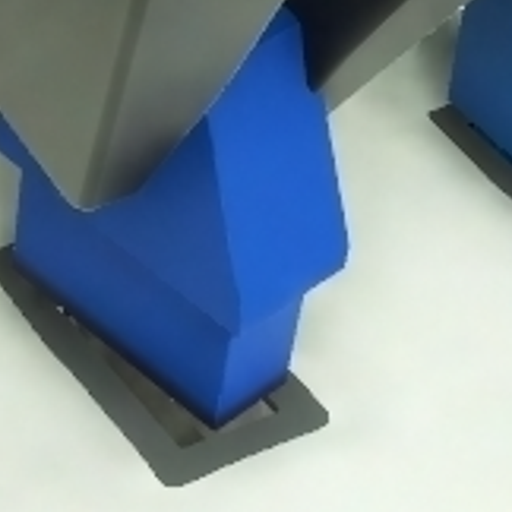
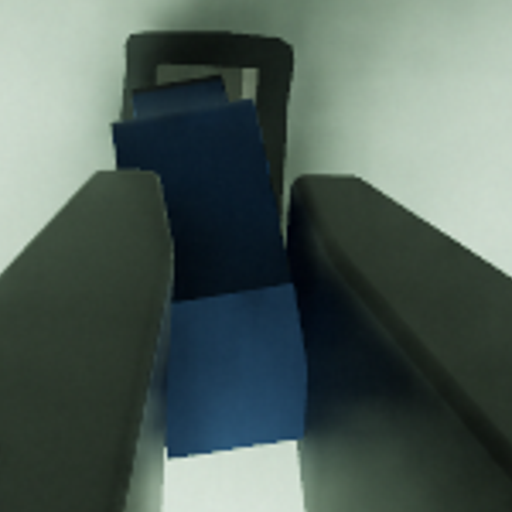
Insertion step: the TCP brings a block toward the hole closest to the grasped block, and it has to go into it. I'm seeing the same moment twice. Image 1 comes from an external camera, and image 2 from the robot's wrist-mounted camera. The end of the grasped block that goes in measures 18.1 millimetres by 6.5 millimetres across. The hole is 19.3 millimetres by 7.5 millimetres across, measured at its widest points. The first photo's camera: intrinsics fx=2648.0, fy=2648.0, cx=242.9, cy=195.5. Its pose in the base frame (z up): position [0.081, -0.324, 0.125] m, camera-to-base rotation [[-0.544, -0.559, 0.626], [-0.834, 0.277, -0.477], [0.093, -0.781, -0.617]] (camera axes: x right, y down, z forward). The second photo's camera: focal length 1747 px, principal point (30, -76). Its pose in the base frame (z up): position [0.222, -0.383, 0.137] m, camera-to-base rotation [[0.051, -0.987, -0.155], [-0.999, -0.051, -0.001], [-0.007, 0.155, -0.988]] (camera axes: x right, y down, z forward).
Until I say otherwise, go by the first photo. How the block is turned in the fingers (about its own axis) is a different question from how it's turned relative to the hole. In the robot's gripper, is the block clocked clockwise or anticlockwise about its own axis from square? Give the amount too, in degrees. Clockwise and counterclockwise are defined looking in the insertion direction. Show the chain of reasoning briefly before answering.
Across its leading end, its midline runs from (48, 245) to (251, 407)
Square in the fingers, that would run from (70, 235) to (228, 419)
So it's rolled about 11° anticlockwise
=> 11° anticlockwise
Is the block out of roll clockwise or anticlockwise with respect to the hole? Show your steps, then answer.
Across its leading end, its midline runs from (48, 245) to (251, 407)
Matched to the hole, that would run from (74, 233) to (224, 421)
So it's rolled about 14° anticlockwise
=> anticlockwise
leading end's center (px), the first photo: (147, 324)
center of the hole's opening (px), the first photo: (149, 336)
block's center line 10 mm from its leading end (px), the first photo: (164, 207)
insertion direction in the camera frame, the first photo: [-0.09, 0.78, 0.62]
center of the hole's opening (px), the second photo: (199, 194)
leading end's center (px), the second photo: (196, 200)
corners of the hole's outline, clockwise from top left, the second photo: (155, 62), (260, 67), (241, 324), (139, 318)
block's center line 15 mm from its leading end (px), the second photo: (214, 291)
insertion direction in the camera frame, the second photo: [0.01, -0.15, 0.99]
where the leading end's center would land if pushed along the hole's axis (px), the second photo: (195, 195)
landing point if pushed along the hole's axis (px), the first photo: (145, 338)
